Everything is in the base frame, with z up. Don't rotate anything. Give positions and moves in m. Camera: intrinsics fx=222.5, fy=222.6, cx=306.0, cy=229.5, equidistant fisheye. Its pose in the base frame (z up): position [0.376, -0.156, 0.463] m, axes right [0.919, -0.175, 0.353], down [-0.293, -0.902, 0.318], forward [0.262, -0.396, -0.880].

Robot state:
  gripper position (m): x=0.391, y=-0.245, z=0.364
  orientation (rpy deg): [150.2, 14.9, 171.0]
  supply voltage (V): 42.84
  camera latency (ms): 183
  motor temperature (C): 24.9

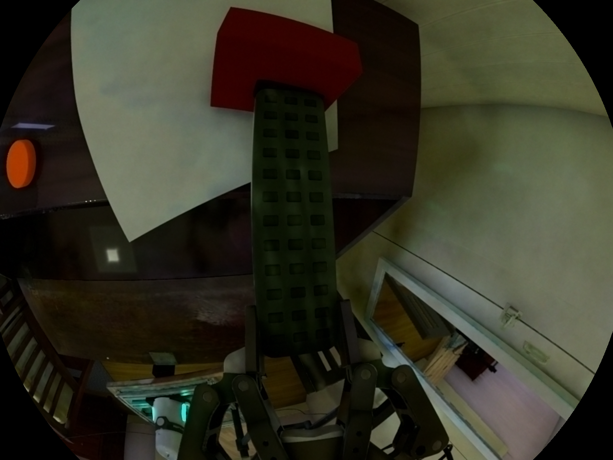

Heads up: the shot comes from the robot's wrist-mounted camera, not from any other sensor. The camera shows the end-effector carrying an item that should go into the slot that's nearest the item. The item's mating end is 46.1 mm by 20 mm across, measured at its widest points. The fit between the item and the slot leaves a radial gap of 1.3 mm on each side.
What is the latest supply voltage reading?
42.84 V

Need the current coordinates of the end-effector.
x=0.391, y=-0.245, z=0.364
